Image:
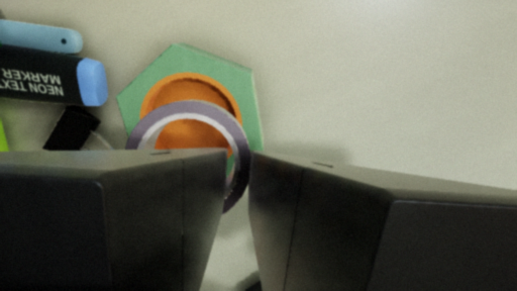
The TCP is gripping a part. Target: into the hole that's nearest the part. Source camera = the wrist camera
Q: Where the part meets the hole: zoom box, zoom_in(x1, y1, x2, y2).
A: zoom_in(70, 41, 320, 291)
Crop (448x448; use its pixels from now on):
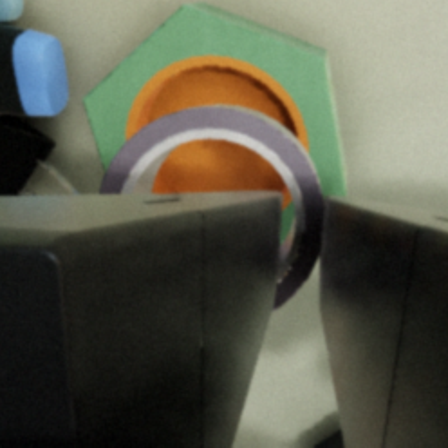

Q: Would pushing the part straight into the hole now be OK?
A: No. Tilt the part's tail end 5° left and 10° down in the image, pivoting on its leading end. Move the part 9.4 mm left. Then push it straight in.

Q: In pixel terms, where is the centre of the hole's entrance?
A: [217, 148]

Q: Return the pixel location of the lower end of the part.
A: [224, 203]

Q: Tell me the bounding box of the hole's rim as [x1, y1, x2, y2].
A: [135, 65, 299, 224]

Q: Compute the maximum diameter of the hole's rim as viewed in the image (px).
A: 168

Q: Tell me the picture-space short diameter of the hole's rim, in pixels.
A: 154

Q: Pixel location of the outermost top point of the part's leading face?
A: [219, 103]

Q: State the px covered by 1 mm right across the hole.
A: 4.0

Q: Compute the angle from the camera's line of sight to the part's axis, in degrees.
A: 13

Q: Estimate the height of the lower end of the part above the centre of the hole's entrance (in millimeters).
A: 37.5

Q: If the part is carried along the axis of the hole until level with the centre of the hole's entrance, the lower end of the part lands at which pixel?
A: [254, 148]

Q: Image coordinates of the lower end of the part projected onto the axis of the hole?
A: [174, 203]

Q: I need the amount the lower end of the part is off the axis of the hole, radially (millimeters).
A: 9.4
